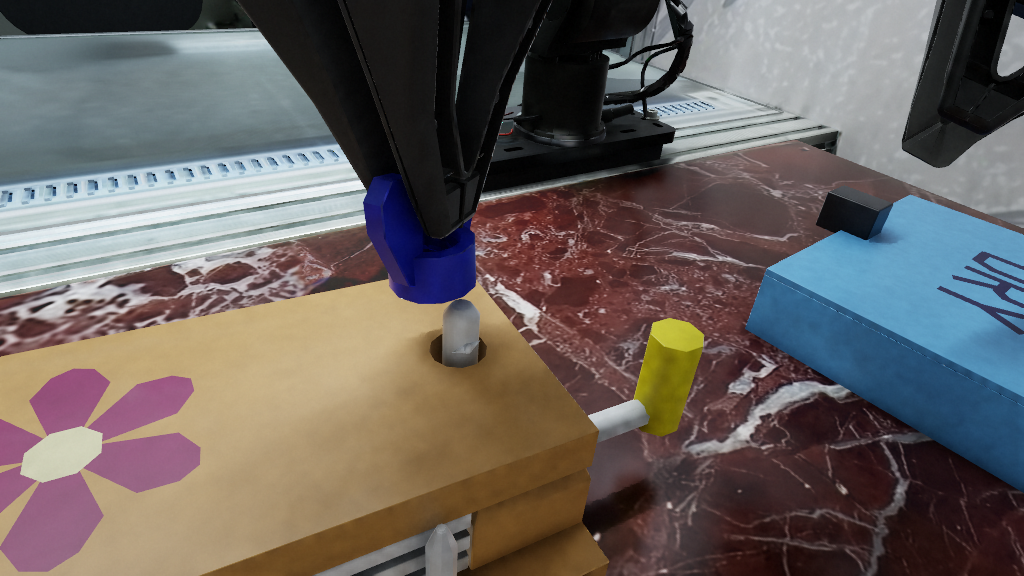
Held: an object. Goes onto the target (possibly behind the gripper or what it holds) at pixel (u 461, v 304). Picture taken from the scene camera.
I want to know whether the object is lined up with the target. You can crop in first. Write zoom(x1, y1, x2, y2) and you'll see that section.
zoom(390, 220, 510, 340)
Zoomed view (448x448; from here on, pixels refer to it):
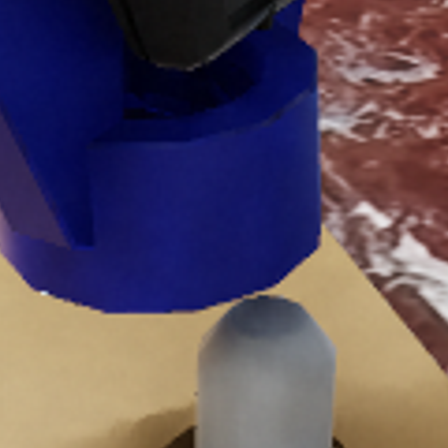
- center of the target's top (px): (268, 315)
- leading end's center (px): (163, 233)
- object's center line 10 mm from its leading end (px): (154, 99)
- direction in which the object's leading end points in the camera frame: [-0.01, 0.86, 0.52]
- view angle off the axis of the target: 55 degrees
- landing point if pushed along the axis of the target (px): (163, 260)
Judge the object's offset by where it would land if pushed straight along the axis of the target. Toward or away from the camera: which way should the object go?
Toward the camera
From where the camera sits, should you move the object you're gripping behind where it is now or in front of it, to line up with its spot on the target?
In front
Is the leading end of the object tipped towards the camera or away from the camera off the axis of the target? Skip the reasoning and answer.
towards
